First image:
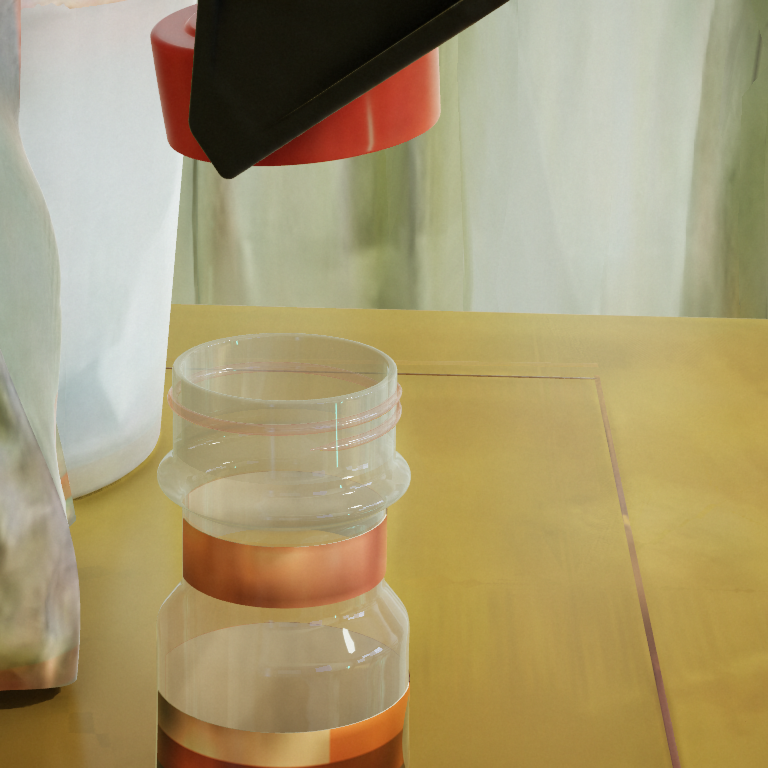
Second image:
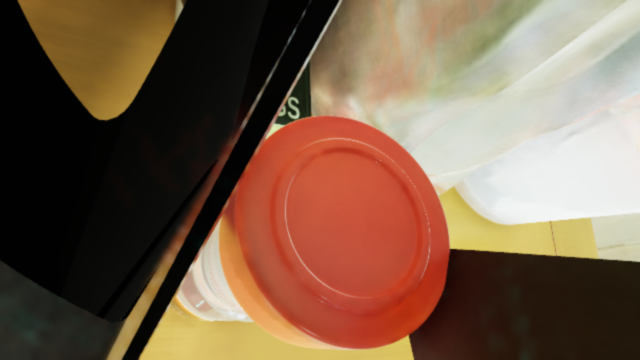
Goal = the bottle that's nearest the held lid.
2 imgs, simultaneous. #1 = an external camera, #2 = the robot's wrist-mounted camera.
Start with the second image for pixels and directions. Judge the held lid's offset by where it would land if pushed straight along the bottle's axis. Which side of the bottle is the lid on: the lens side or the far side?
the lens side
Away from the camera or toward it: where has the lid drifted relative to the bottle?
Toward it
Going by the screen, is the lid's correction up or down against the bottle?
The correction is up on the screen.
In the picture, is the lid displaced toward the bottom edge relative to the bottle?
Yes
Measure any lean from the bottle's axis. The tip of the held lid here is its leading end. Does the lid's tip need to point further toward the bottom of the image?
No
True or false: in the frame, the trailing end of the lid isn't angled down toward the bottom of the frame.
True
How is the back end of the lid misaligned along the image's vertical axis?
Tilted up
